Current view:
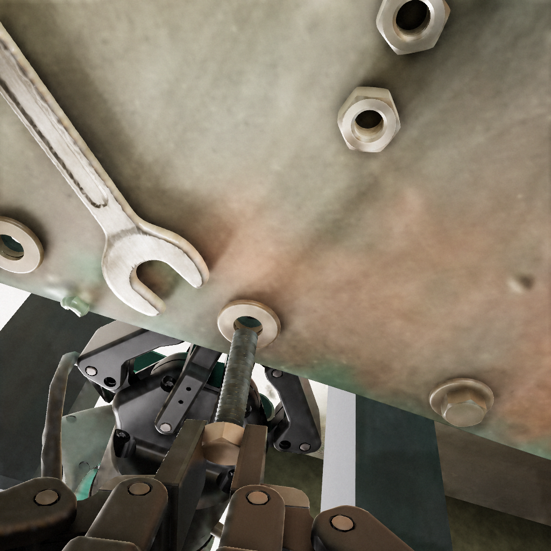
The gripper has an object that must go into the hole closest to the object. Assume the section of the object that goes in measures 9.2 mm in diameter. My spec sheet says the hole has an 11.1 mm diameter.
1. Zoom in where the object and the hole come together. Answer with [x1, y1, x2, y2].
[170, 280, 310, 420]
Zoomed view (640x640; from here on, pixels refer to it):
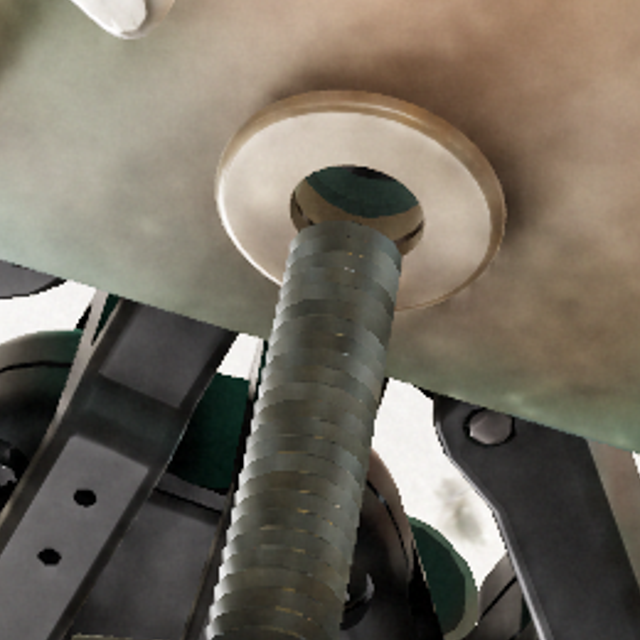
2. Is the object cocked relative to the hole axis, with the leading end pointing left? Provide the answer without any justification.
yes
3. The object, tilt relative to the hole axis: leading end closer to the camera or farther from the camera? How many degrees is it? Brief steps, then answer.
Leading end at (347, 251)
30 mm back along its center line: (284, 575)
If it were straight, that would be at (270, 549)
The difference has a component of 24.2 px farther from the camera
At about 9.02 px/mm, that's 24.2 / 9.02 = 2.7 mm
Its back end leans asin(2.7 / 30) = 5° that way, so its leading end points closer to the camera
=> 5° closer
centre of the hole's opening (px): (357, 214)
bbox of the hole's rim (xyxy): [290, 162, 424, 264]
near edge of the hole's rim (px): (370, 164)
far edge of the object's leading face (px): (337, 286)
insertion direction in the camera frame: [0.13, -0.60, 0.79]
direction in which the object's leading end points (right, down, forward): [0.10, -0.67, 0.73]
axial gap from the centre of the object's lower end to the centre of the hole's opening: 5.1 mm
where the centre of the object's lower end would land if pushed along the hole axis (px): (358, 208)
